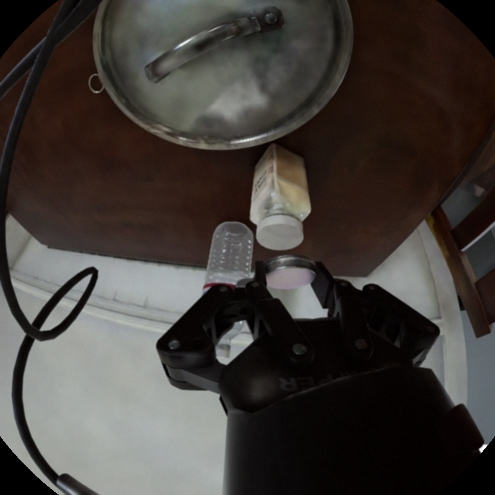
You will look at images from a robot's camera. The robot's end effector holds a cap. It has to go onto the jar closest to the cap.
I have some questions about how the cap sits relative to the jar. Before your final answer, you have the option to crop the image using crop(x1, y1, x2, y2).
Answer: crop(250, 200, 350, 300)
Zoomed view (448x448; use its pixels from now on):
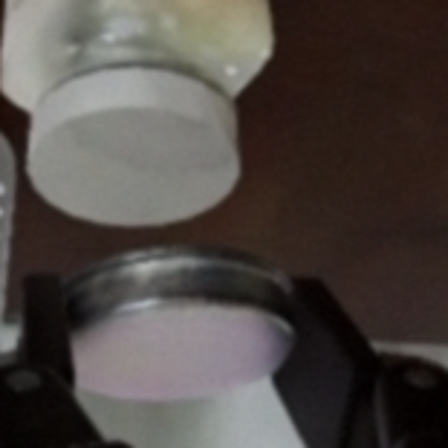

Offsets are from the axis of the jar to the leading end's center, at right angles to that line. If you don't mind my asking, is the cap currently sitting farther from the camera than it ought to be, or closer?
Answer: farther

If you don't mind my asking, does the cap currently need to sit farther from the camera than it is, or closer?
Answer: closer

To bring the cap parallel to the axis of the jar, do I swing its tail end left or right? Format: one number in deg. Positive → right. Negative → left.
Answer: -3

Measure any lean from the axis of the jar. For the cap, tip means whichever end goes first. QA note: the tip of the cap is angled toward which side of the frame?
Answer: Left

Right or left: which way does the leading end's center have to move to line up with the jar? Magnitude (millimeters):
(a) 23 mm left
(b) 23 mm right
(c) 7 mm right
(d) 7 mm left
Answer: d

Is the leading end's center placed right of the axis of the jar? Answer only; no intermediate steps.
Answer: yes
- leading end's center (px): (171, 304)
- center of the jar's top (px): (133, 172)
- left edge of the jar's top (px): (27, 173)
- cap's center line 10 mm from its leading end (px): (174, 355)
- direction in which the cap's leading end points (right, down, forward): [0.03, -0.85, 0.52]
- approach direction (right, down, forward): [0.08, -0.85, 0.52]
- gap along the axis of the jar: 21 mm
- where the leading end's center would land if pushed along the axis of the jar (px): (170, 203)
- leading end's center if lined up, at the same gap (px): (133, 276)
